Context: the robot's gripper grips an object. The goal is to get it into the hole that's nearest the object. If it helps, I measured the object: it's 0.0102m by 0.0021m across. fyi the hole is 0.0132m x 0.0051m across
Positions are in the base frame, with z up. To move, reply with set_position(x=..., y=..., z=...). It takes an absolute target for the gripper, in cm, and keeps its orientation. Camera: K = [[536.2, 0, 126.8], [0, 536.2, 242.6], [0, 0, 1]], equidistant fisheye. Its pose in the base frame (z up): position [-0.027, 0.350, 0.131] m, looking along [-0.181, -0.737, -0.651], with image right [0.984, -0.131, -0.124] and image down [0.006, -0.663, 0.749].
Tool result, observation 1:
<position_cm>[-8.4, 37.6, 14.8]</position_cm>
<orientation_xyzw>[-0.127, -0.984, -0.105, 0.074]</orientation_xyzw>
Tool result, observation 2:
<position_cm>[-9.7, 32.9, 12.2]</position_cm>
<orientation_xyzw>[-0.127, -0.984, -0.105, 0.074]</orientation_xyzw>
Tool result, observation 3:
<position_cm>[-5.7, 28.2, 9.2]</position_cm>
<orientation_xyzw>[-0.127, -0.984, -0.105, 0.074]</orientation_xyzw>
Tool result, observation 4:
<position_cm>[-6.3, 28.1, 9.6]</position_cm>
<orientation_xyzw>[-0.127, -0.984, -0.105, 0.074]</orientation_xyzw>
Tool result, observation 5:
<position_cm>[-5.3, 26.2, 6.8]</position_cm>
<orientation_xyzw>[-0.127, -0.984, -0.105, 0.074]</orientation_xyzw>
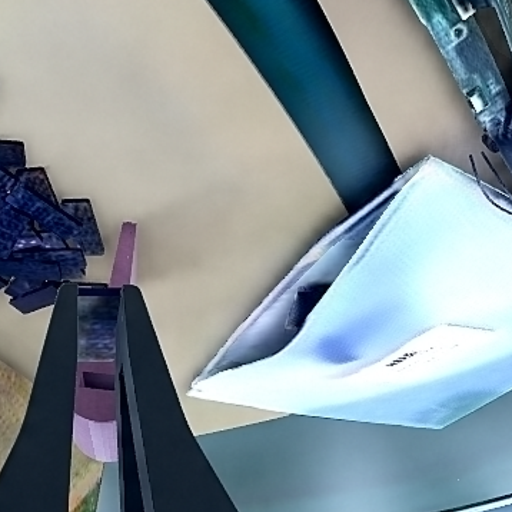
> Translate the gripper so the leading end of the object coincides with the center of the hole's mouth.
set_position(x=-5.5, y=24.0, z=6.3)
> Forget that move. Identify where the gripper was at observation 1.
[-8.4, 37.6, 14.8]
